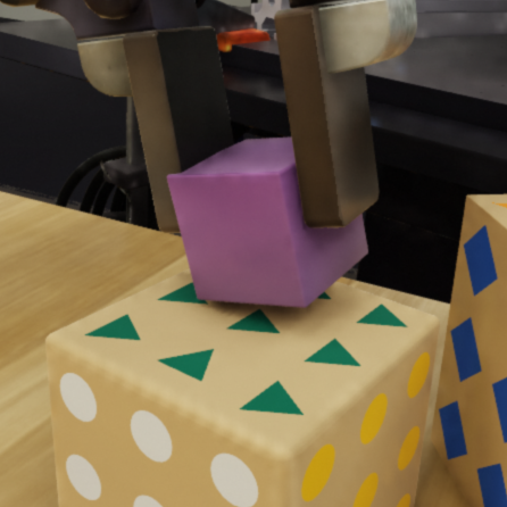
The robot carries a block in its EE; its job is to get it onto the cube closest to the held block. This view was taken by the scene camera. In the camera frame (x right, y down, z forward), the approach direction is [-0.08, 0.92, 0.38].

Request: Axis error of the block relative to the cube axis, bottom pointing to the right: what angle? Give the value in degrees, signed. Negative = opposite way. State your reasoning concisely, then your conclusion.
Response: Bottom at [285, 276]
20 mm back along its center line: [265, 180]
If it were straight, that would be at [290, 181]
The difference has a component of 25.2 px to the left
At about 5.3 px/mm, that's 25.2 / 5.3 = 4.8 mm
Its rear end leans asin(4.8 / 20) = 14° that way, so its bottom points to the right
Answer: 14
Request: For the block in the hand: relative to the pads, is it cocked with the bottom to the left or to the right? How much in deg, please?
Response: 1° right
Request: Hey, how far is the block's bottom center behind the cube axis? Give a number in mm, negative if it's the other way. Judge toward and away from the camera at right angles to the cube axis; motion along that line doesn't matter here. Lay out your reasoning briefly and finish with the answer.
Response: Bottom at [285, 276], cube at [255, 323]
Gap along the axis ≈ 5.3 mm
Pushed straight on, it lands at [284, 300]
Its miss has a component of 24.3 px away from the viewer
Scale that way ≈ 2.48 px/mm
Offset = 24.3 / 2.48 = 9.8 mm
Answer: 9.8
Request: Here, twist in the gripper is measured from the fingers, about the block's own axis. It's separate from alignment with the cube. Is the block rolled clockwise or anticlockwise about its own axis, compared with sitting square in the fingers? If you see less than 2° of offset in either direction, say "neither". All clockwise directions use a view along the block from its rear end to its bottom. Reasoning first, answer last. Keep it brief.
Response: Across its bottom, its midline runs from [235, 273] to [340, 279]
Square in the fingers, that would run from [230, 277] to [343, 275]
So it's rolled about 8° clockwise
Answer: Clockwise
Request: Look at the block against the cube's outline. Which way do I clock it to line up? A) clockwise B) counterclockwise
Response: A
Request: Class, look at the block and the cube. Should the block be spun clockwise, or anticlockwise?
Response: clockwise
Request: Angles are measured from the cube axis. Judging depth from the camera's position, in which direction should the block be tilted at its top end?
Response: Toward the camera's position
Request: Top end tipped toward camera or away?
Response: away
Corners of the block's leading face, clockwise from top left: [196, 300], [269, 249], [369, 253], [306, 309]
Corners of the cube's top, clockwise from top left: [41, 333], [236, 243], [443, 314], [285, 453]
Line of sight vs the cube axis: 60°
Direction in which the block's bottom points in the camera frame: [0.16, 0.93, 0.32]
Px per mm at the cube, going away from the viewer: 2.6
